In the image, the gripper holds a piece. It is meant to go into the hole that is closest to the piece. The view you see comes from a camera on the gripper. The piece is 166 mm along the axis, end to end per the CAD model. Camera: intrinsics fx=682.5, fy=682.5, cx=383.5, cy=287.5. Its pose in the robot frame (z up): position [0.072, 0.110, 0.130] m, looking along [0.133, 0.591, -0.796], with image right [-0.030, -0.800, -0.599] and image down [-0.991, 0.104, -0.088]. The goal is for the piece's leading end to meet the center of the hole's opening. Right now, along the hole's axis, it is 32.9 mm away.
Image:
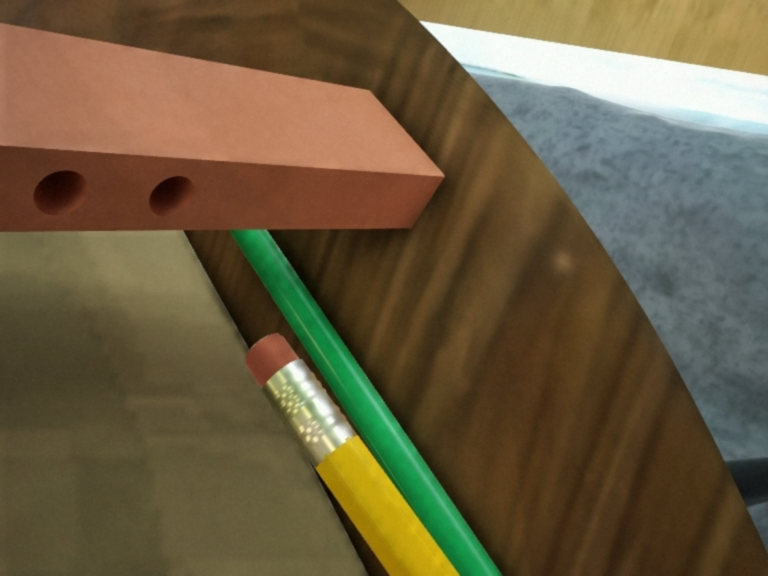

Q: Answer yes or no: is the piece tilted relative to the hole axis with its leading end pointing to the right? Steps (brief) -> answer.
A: Leading end at [260, 345]
30 mm back along its center line: [388, 523]
If it were straight, that would be at [367, 531]
The difference has a component of 22.4 px to the right
At about 8.08 px/mm, that's 22.4 / 8.08 = 2.8 mm
Its back end leans asin(2.8 / 30) = 5° that way, so its leading end points to the left
So: No
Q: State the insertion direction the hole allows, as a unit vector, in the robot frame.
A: [0.78, 0.62, 0.00]
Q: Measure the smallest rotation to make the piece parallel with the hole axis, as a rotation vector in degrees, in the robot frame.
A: [-8, 10, 3]
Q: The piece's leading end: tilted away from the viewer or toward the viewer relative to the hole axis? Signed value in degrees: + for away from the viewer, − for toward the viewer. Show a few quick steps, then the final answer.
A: If it were straight, the piece would be seen about 60° from end-on
It's seen about 73° from end-on
Its back end leans 73 - 60 = 13° away from the viewer, so its leading end points toward the viewer
So: -13
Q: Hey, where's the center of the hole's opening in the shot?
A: [172, 196]
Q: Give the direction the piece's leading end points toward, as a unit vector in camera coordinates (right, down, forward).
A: [-0.60, -0.75, 0.26]
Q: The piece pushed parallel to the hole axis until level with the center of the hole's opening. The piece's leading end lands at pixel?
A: [173, 194]
